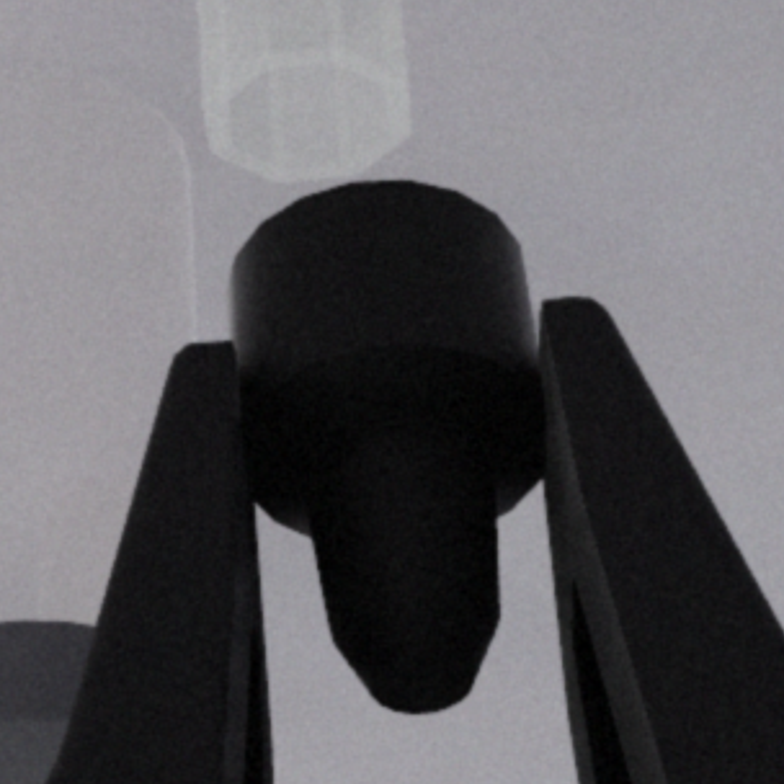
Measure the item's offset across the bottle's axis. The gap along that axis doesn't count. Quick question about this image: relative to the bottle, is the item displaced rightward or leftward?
It's displaced rightward.

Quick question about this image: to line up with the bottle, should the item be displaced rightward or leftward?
It should be displaced leftward.

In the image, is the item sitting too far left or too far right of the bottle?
Right

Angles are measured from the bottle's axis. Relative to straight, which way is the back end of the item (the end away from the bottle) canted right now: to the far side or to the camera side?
Camera side
